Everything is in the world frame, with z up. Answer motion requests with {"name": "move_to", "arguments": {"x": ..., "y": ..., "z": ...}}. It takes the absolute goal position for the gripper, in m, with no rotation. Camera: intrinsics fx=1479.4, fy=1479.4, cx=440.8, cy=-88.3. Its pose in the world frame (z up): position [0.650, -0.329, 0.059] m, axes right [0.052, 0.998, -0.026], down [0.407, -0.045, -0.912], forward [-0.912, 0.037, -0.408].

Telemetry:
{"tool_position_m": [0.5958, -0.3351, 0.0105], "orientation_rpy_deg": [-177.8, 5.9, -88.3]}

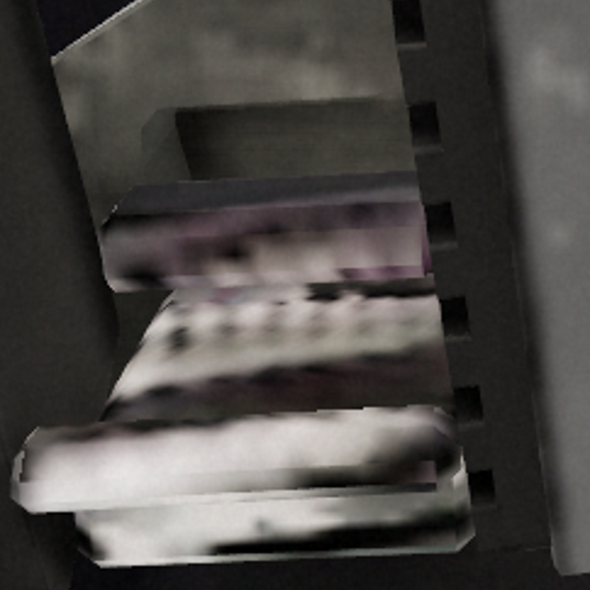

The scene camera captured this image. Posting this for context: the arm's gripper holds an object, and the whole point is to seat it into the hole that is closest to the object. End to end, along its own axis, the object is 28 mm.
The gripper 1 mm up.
{"name": "move_to", "arguments": {"x": 0.5958, "y": -0.3351, "z": 0.0115}}

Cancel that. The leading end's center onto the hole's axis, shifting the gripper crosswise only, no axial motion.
{"name": "move_to", "arguments": {"x": 0.5958, "y": -0.3345, "z": 0.0104}}
